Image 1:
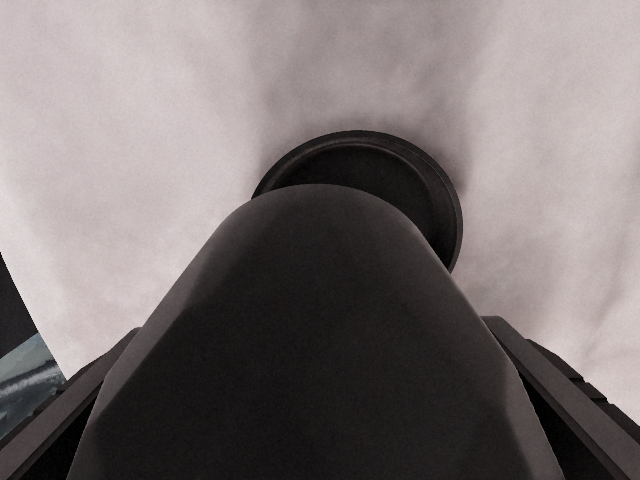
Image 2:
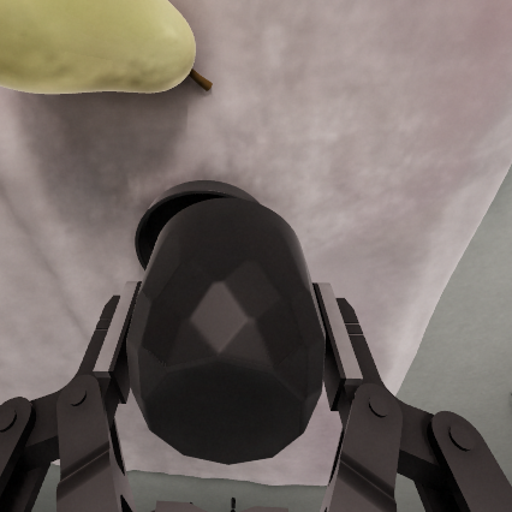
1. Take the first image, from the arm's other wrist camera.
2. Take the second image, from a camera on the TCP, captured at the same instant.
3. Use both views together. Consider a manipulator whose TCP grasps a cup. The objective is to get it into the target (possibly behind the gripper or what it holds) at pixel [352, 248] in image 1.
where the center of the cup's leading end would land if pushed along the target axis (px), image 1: (318, 269)
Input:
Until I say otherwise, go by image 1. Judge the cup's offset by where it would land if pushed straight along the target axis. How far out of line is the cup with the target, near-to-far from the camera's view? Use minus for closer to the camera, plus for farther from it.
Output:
+7.7 mm
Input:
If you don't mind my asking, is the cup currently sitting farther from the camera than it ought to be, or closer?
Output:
farther
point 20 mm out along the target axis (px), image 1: (359, 274)
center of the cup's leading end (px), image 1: (317, 297)
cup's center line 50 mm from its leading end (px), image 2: (225, 359)
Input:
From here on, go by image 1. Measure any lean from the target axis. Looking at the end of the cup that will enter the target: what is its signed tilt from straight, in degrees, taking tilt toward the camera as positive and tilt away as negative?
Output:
6°
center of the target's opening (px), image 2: (205, 251)
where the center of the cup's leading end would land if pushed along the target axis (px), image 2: (228, 240)
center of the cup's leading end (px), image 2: (227, 264)
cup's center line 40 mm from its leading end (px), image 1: (314, 438)
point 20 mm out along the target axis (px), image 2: (202, 278)
